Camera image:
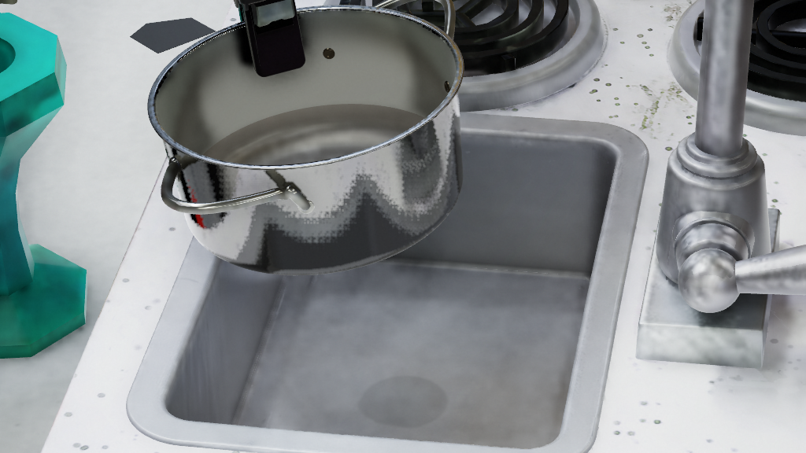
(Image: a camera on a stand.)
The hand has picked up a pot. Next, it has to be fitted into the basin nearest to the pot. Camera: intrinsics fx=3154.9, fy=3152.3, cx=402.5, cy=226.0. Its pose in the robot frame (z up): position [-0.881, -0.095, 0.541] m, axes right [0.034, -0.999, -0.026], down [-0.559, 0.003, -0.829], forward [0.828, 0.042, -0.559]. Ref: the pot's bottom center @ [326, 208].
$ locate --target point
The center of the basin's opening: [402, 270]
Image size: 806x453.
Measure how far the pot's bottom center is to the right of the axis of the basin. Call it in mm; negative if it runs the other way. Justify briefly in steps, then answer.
Bottom at [326, 208], basin at [402, 270]
Gap along the axis ≈ 25.3 mm
Pushed straight in, it lands at [328, 257]
Its miss has a component of 73.2 px left
Scale that way ≈ 2.37 px/mm
Offset = 73.2 / 2.37 = 30.9 mm
Answer: -30.9
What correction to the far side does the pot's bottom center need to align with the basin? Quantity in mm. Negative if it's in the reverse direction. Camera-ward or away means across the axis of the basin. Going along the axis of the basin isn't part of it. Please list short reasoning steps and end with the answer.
Bottom at [326, 208], basin at [402, 270]
Gap along the axis ≈ 25.3 mm
Pushed straight in, it lands at [328, 257]
Its miss has a component of 15.4 px to the far side
Scale that way ≈ 1.35 px/mm
Offset = 15.4 / 1.35 = 11.4 mm
Answer: -11.4
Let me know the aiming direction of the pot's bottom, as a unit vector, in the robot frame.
[-0.02, -0.11, -0.99]
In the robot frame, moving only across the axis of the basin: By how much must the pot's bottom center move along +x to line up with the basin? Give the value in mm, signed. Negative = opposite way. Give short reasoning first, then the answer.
Move right ≈ 30.8 mm, along [0.07, -1.00, 0.00]
Move to the far side ≈ -11.5 mm, along [1.00, 0.07, 0.00]
x: 30.8 × 0.07 + -11.5 × 1.0 = -9.3 mm
Answer: -9.3
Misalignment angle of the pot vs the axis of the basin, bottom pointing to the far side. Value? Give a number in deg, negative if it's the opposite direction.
-1
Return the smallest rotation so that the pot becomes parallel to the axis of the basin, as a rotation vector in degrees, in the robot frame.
[6, -1, 0]
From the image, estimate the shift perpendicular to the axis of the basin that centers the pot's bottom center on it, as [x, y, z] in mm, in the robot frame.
[-9.4, -31.5, 0.0]
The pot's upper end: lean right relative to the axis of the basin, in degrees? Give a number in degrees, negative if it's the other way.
-6
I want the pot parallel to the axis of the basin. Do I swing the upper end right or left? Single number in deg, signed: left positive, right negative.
-6
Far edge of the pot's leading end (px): [325, 144]
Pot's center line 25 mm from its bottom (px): [317, 157]
